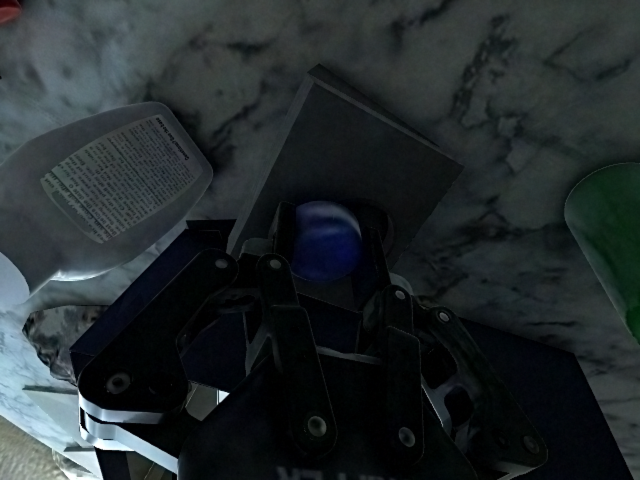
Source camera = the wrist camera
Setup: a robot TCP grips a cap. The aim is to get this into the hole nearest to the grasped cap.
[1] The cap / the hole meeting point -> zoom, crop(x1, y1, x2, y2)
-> crop(180, 90, 440, 350)
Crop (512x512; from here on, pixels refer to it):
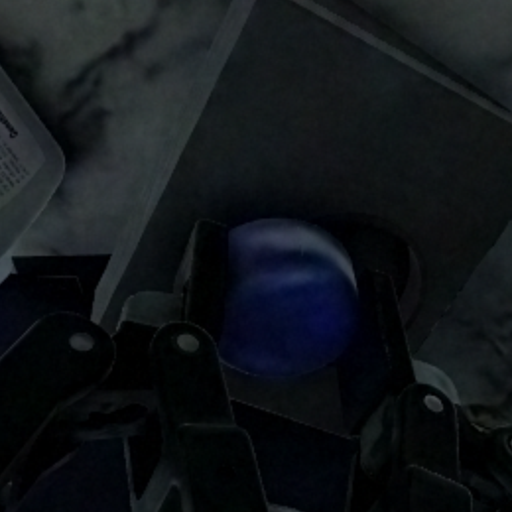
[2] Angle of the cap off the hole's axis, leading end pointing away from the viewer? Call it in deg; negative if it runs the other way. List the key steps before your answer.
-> Leading end at [275, 280]
10 mm back along its center line: [276, 307]
If it were straight, that would be at [281, 300]
The difference has a component of 5.3 px away from the viewer
At about 3.55 px/mm, that's 5.3 / 3.55 = 1.5 mm
Its rear end leans asin(1.5 / 10) = 9° that way, so its leading end points toward the viewer
So: -9
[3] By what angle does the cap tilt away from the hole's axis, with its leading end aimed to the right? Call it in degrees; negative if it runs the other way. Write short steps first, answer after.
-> Leading end at [275, 280]
10 mm back along its center line: [276, 307]
If it were straight, that would be at [281, 300]
The difference has a component of 6.6 px to the left
At about 4.19 px/mm, that's 6.6 / 4.19 = 1.6 mm
Its rear end leans asin(1.6 / 10) = 9° that way, so its leading end points to the right
So: +9
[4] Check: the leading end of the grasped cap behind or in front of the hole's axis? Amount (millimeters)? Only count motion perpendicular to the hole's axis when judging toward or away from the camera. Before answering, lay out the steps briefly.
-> Leading end at [275, 280], hole at [339, 294]
Gap along the axis ≈ 6.7 mm
Pushed straight in, it lands at [272, 267]
Its miss has a component of 47.1 px toward the viewer
Scale that way ≈ 3.27 px/mm
Offset = 47.1 / 3.27 = 14.4 mm
So: 14.4 mm in front
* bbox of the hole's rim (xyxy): [257, 219, 420, 361]
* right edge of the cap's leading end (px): [352, 262]
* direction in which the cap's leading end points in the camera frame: [-0.02, -0.66, 0.75]
